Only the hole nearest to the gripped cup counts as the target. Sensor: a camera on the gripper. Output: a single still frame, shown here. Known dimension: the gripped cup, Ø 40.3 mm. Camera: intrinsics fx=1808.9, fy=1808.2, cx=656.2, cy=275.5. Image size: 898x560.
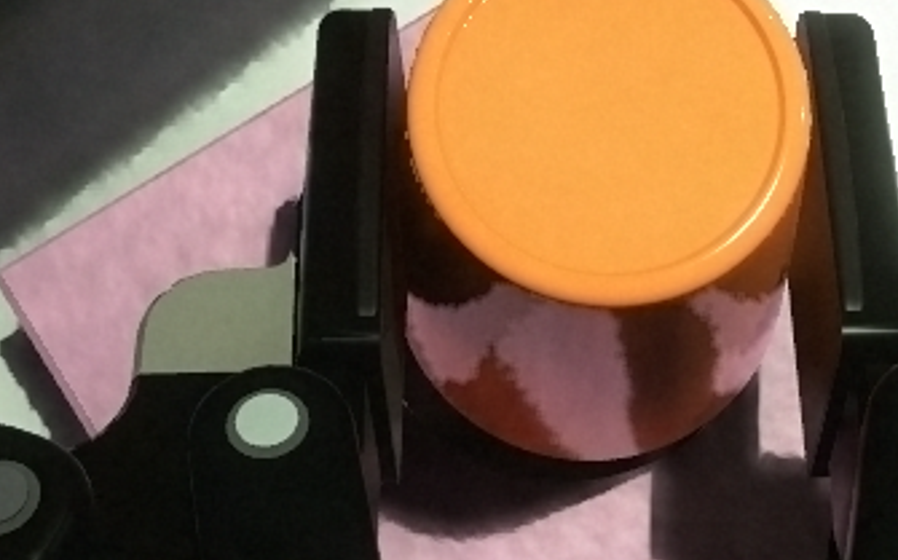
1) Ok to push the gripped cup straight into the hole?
No. Swing the gripped cup's top 4° down in the image, pivoting on its lower end. Move the gripped cup 2.3 mm left. Then guide it straight in.
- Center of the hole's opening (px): x=566, y=274
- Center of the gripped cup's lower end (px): x=589, y=267
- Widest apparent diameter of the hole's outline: 412 px
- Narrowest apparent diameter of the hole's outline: 404 px
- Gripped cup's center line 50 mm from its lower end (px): x=608, y=118
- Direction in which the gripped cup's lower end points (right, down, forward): [-0.07, 0.22, 0.97]
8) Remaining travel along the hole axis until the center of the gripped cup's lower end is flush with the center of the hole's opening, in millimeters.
Hard to tell when looking along the axis: roughly 0 to 12 mm. A side view would settle it.
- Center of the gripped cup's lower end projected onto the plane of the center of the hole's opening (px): x=588, y=277
